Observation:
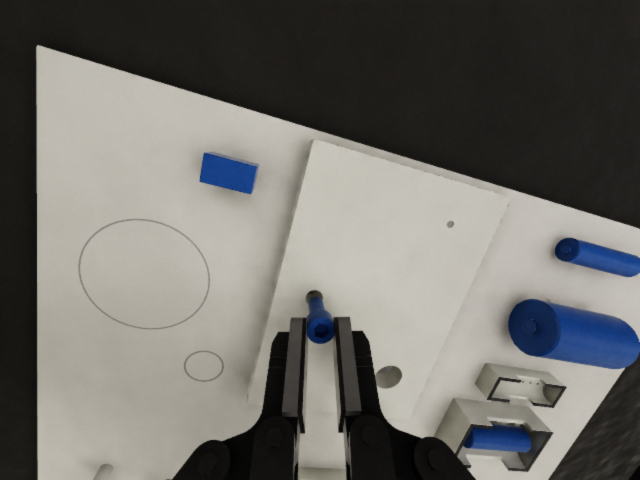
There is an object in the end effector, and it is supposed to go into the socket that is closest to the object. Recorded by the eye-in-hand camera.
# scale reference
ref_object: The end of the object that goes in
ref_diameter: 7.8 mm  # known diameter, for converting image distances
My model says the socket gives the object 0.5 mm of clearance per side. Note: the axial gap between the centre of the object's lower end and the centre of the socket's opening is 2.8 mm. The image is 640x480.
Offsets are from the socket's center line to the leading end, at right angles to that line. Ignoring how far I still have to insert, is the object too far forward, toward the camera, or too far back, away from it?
It's too far back.
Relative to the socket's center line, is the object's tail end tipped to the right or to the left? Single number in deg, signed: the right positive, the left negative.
0
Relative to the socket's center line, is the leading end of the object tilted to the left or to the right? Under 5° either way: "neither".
neither
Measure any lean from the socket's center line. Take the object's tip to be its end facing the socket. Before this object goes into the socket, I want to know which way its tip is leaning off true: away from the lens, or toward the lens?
Away from the lens
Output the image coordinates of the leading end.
(315, 303)
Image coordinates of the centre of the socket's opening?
(314, 298)
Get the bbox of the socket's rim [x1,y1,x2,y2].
[305, 290, 322, 305]
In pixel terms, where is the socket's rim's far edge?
(315, 305)
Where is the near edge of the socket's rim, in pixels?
(312, 290)
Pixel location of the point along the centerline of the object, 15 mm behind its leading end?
(318, 317)
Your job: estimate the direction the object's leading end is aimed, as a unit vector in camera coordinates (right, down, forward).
[-0.10, -0.21, 0.97]
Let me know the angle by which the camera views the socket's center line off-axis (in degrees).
30°
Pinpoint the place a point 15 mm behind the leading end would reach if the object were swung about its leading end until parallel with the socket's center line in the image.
(319, 320)
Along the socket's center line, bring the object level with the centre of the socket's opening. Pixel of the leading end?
(314, 300)
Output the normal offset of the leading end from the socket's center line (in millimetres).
1.5 mm
